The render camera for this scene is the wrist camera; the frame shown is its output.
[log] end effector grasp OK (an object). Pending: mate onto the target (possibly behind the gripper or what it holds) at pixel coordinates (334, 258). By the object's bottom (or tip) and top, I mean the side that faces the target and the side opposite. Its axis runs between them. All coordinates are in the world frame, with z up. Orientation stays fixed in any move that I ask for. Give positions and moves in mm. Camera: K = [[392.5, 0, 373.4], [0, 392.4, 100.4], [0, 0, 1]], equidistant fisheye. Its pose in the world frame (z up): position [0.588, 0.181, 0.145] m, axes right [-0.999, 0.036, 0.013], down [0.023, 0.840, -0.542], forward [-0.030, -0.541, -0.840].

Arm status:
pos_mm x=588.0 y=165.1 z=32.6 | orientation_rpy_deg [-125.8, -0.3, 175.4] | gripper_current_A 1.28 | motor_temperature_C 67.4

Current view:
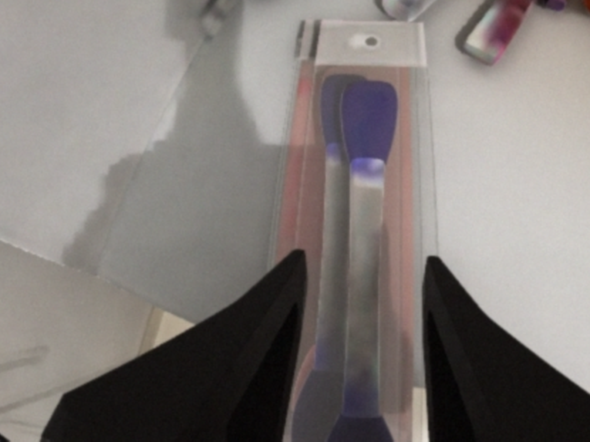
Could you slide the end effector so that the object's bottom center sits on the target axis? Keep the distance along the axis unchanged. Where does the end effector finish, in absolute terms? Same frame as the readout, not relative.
x=597.9 y=166.8 z=32.6
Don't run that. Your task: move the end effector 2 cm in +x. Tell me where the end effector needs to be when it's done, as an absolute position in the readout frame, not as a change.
x=608.0 y=165.1 z=32.6
